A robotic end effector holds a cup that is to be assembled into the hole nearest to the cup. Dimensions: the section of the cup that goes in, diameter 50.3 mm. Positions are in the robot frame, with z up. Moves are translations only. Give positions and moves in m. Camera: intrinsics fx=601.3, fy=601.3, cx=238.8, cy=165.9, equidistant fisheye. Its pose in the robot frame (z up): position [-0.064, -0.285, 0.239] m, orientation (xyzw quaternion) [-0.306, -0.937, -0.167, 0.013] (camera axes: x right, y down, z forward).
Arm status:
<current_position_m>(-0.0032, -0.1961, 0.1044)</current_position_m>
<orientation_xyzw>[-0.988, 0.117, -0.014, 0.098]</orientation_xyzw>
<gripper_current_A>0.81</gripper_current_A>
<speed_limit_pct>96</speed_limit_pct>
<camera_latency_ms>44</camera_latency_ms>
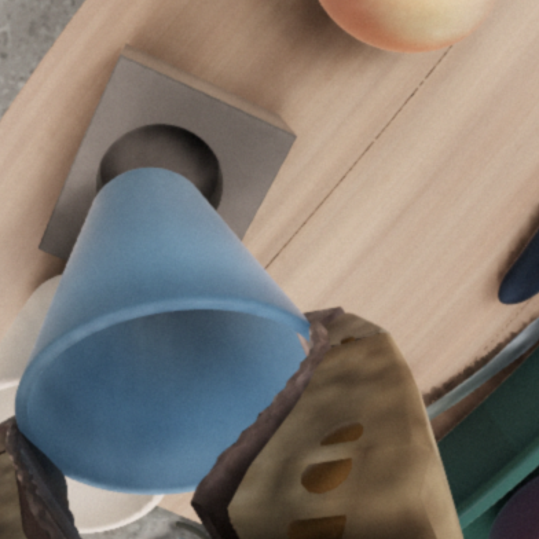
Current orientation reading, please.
[-0.988, 0.117, -0.014, 0.098]
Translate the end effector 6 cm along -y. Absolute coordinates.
(-0.0032, -0.2561, 0.1044)
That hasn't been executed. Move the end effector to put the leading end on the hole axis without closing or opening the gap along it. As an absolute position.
(-0.0095, -0.1966, 0.1044)
